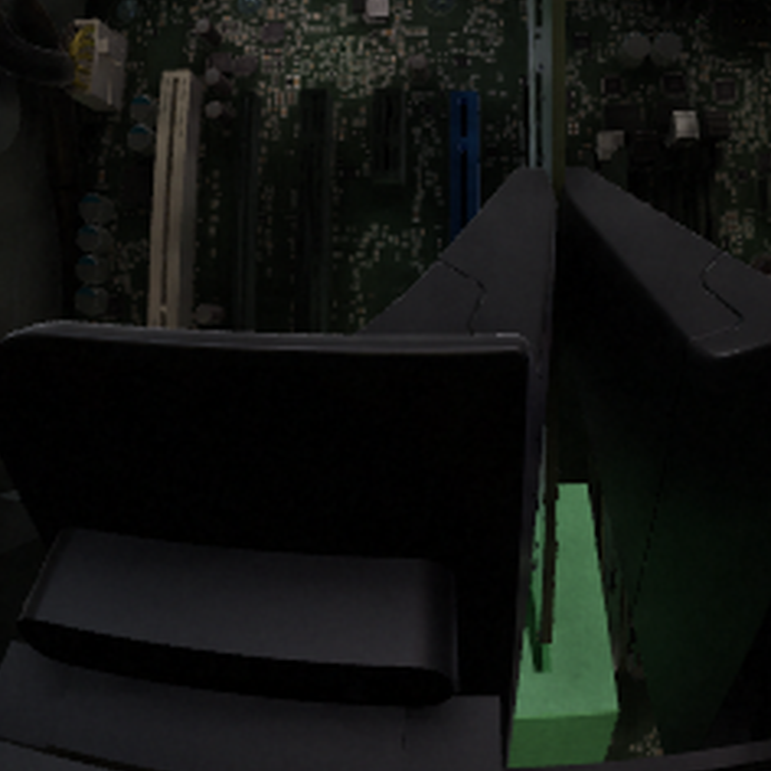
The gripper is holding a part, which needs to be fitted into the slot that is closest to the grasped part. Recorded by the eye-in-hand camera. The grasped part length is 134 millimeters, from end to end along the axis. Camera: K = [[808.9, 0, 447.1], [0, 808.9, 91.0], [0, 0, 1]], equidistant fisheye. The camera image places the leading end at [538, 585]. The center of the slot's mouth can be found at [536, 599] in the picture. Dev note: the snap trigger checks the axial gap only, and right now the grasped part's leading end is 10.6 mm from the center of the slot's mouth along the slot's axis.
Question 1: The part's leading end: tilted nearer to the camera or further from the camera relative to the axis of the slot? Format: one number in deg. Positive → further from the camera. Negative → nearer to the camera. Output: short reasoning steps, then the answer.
If it were straight, the part would be seen about 35° from end-on
It's seen about 50° from end-on
Its rear end leans 50 - 35 = 15° further from the camera, so its leading end points nearer to the camera
=> -15
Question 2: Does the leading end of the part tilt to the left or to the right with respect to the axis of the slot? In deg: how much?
2 degrees right
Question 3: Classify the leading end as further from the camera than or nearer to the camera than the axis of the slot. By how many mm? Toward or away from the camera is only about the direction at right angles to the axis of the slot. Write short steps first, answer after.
Leading end at [538, 585], slot at [536, 599]
Gap along the axis ≈ 10.6 mm
Pushed straight in, it lands at [535, 617]
Its miss has a component of 17.4 px nearer to the camera
Scale that way ≈ 4.35 px/mm
Offset = 17.4 / 4.35 = 4.0 mm
=> 4.0 mm nearer
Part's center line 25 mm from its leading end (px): [543, 466]
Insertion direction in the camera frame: [0.02, 0.94, 0.35]
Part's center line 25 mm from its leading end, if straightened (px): [546, 494]
